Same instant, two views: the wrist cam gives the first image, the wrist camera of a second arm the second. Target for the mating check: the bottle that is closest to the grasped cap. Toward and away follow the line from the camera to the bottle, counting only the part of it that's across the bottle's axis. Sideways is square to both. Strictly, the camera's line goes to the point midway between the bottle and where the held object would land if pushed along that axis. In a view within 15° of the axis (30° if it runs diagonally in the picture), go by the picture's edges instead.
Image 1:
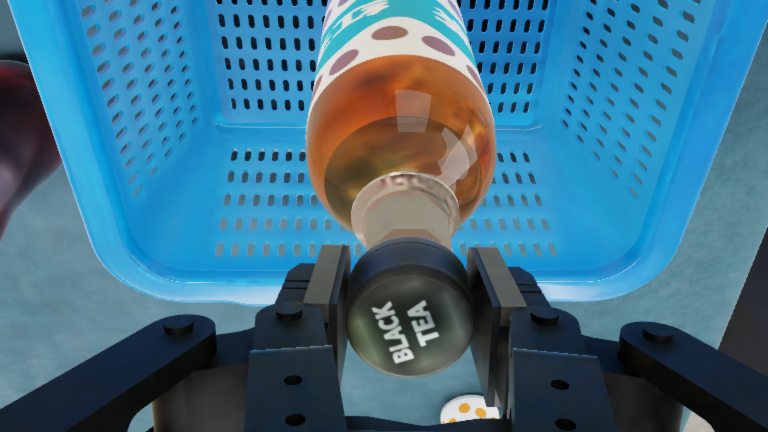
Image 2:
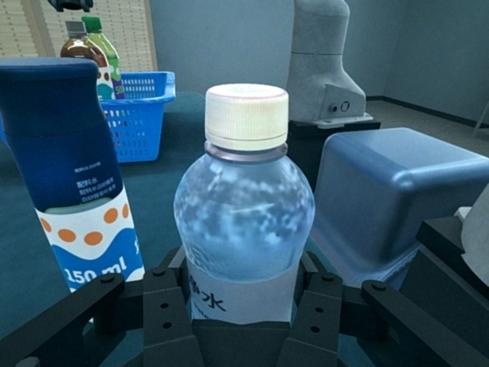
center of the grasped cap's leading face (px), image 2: [71, 6]
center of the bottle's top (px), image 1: [407, 257]
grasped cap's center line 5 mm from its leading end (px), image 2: [70, 2]
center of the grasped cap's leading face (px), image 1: [408, 291]
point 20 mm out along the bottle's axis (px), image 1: [411, 310]
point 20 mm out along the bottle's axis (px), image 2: [70, 5]
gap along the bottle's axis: 18.8 mm
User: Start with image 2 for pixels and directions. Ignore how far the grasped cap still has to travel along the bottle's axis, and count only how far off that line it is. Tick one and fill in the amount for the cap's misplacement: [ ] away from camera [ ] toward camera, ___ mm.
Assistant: Away from camera, 5.4 mm
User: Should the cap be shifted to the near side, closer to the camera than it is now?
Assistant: Yes
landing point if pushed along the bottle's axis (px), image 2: [75, 21]
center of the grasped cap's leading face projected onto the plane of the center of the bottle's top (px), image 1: [405, 242]
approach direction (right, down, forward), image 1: [-0.01, -0.61, 0.79]
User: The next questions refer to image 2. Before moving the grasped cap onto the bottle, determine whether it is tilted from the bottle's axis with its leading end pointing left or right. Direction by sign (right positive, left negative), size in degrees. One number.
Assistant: -2
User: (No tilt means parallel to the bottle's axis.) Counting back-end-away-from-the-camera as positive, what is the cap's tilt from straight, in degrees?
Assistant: 15 degrees
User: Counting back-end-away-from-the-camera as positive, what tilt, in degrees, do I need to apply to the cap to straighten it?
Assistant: -15 degrees
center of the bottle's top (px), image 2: [74, 21]
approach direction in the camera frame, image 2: [-0.03, 0.87, 0.49]
